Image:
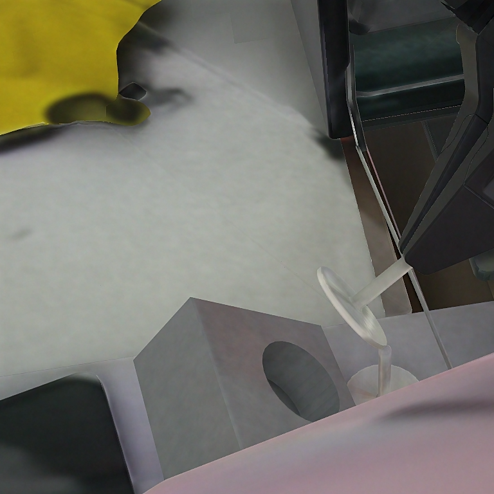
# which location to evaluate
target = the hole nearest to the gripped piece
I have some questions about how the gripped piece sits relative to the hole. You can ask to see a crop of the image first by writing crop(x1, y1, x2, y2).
crop(200, 244, 450, 494)
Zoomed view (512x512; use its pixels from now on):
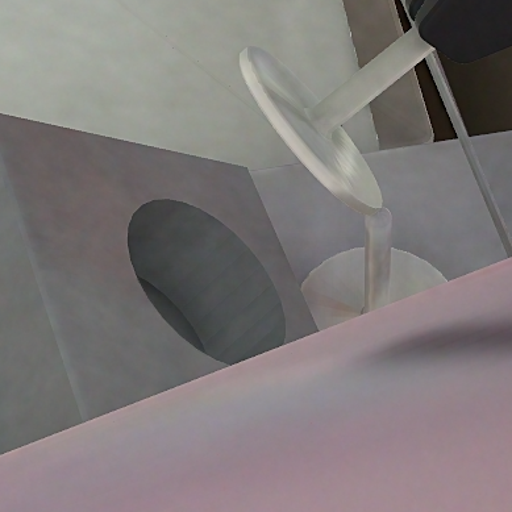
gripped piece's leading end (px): (305, 133)
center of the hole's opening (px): (207, 281)
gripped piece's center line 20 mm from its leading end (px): (398, 59)
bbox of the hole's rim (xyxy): [127, 199, 285, 368]
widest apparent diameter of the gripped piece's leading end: 210 px
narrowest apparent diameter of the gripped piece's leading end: 42 px
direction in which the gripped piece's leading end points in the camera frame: [-0.73, 0.63, 0.25]
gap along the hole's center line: 34.1 mm
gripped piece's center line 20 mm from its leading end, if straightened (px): (385, 58)
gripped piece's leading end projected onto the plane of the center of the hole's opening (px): (181, 249)
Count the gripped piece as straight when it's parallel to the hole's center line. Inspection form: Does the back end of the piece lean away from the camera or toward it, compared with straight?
The back end leans 16° away from the camera.
